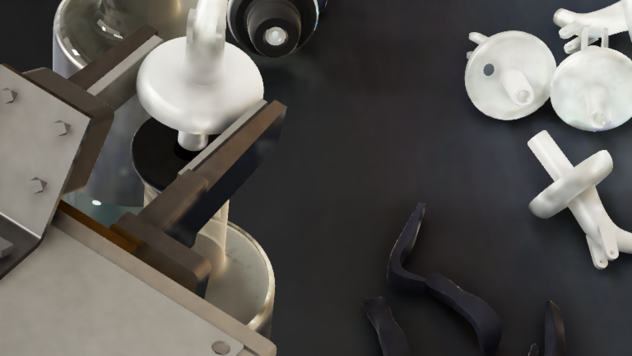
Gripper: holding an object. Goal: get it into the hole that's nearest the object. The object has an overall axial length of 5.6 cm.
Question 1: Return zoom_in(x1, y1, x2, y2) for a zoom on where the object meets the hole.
zoom_in(130, 50, 280, 200)
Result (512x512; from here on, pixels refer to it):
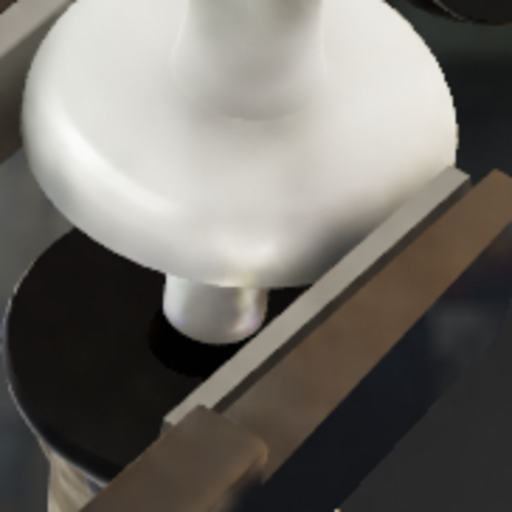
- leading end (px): [213, 312]
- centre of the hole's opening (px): [204, 337]
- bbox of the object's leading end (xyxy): [162, 276, 265, 347]
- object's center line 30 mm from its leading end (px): [251, 39]
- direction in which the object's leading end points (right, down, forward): [-0.13, 0.71, 0.69]
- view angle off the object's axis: 47°
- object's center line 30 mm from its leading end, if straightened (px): [231, 51]
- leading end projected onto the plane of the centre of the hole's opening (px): [211, 339]
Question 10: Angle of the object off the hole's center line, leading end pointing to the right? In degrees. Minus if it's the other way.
-3
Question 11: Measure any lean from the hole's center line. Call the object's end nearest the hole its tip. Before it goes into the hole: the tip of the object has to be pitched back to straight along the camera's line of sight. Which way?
Away from the lens
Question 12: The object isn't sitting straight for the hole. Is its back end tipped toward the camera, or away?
Away
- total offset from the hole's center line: 0.7 mm
